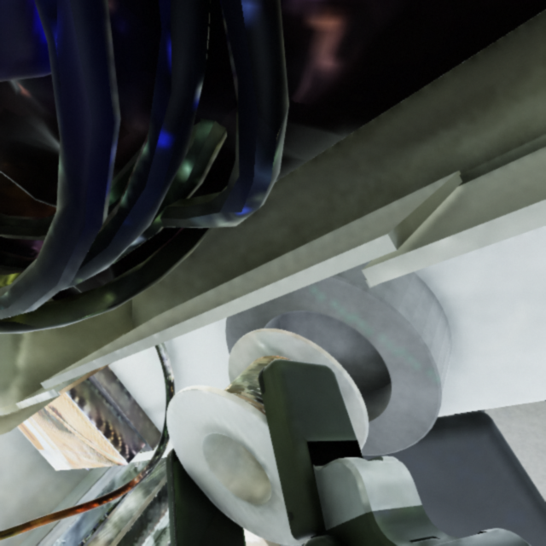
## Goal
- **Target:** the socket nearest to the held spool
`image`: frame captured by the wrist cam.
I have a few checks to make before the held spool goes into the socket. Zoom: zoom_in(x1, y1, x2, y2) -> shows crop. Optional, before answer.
zoom_in(160, 180, 500, 520)
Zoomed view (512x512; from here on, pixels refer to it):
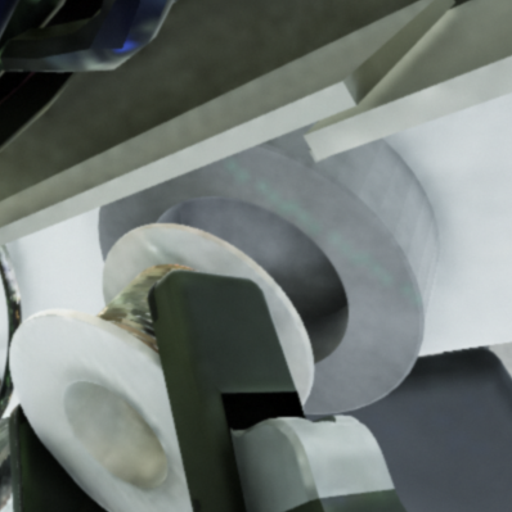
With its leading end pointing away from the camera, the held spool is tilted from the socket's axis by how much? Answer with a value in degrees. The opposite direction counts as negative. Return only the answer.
0
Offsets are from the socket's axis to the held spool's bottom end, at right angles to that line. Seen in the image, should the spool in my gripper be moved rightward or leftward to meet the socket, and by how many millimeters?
Rightward, 3.1 mm
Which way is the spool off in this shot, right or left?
It's off to the left.
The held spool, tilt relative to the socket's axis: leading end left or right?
Right
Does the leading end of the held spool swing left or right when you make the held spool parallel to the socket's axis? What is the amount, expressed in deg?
Left, 6 degrees
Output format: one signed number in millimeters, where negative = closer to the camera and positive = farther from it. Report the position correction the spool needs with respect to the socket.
4.8
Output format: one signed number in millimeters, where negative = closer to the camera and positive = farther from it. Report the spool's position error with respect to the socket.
-4.8
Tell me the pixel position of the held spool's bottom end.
(200, 326)
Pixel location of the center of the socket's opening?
(240, 287)
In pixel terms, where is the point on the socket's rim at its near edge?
(283, 218)
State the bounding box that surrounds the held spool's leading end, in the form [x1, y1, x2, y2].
[106, 222, 314, 422]
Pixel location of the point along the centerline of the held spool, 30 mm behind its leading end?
(116, 430)
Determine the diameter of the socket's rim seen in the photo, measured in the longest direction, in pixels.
219 px
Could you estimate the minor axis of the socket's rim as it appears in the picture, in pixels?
147 px
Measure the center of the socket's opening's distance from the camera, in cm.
15.6 cm
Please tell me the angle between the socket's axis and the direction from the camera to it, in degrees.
47 degrees
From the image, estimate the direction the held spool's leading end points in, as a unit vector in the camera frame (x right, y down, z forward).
[0.54, -0.40, 0.74]
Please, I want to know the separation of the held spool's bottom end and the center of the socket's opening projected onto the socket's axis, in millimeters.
20.1 mm
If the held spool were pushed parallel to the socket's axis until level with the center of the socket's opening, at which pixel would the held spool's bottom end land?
(236, 268)
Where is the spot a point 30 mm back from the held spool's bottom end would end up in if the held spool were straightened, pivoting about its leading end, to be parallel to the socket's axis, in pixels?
(128, 441)
